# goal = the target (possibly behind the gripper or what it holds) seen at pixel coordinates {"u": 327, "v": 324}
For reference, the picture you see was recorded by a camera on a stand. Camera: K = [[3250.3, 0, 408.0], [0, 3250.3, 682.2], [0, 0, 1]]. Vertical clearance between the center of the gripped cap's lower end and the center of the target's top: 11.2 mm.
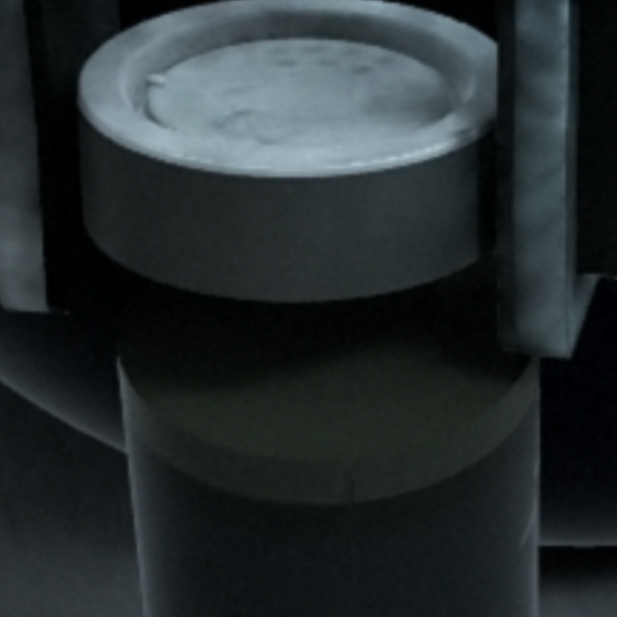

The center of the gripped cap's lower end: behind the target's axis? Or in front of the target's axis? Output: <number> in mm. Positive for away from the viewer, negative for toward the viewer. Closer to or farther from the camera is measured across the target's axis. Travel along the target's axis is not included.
+4.0
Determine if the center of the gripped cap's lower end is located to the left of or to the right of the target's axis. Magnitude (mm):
left, 1.9 mm
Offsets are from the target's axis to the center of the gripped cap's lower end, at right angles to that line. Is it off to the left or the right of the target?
left
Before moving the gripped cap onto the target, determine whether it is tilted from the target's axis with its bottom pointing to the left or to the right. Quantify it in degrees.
left, 3°
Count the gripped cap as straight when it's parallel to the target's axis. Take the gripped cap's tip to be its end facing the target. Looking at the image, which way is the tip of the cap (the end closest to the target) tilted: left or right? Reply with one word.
left
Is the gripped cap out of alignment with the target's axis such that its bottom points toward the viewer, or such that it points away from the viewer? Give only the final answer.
toward
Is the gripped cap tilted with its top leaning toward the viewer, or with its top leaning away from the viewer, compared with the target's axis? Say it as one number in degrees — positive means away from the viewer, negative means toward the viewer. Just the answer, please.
+10
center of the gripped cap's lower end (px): (299, 205)
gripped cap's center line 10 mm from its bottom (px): (297, 105)
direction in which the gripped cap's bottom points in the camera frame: [0.00, 0.84, 0.55]
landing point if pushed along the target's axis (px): (306, 301)
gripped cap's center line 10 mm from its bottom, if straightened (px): (293, 114)
